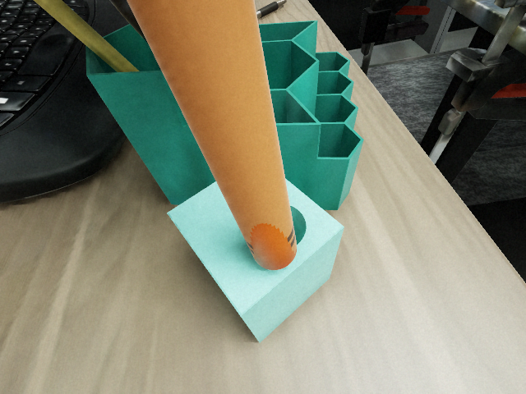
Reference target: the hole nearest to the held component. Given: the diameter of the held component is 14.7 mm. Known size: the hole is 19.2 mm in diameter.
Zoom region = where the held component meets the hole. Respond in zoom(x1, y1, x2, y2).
zoom(130, 94, 430, 394)
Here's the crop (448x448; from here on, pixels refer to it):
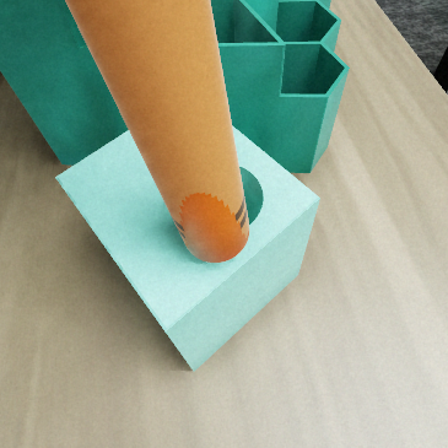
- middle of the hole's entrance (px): [222, 196]
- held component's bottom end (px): [216, 232]
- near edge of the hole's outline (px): [227, 233]
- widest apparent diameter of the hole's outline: 80 px
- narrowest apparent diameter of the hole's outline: 70 px
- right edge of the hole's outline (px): [263, 191]
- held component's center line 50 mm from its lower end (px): [156, 46]
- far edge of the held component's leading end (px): [213, 203]
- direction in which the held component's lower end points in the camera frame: [0.18, 0.60, 0.78]
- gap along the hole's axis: 2 mm
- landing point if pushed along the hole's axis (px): [217, 237]
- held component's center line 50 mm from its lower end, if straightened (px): [189, 47]
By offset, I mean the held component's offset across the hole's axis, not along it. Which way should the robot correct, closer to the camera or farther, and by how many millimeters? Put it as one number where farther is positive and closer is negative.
+10 mm
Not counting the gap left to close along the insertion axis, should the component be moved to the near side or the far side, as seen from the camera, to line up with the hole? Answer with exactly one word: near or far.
far
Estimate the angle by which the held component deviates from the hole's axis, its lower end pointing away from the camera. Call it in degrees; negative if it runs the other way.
-1.3
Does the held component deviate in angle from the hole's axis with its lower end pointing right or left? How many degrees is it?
right, 4.5 degrees
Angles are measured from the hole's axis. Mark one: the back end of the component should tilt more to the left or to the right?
right
